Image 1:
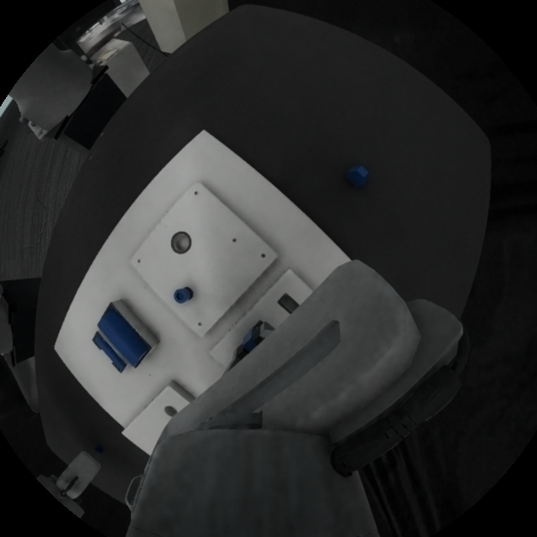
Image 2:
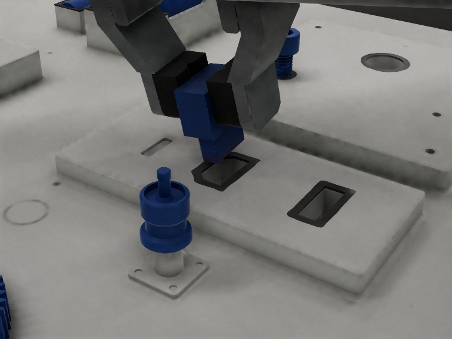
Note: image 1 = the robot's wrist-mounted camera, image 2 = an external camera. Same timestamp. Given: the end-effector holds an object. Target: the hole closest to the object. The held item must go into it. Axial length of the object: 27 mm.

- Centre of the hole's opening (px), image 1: [264, 333]
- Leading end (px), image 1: [257, 334]
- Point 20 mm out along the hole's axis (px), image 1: [264, 340]
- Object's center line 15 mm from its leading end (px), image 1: [256, 342]
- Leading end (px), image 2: [222, 149]
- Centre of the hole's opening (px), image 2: [222, 168]
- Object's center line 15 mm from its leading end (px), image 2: [214, 110]
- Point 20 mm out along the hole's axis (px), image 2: [223, 115]
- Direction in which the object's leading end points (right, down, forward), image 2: [0.17, 0.84, 0.51]
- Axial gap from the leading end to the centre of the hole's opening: 3.8 mm
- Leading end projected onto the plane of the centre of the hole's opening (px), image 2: [222, 159]
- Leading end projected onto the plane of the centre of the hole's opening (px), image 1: [257, 332]
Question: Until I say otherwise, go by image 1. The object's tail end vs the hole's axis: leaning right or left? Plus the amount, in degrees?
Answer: 2° left
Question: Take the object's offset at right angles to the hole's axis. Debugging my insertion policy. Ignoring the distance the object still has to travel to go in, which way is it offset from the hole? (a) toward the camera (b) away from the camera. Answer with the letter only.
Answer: a
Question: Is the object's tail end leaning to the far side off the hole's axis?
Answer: Yes
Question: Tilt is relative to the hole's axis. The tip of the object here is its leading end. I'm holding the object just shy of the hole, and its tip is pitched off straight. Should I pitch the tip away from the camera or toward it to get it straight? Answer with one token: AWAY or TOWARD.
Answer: AWAY
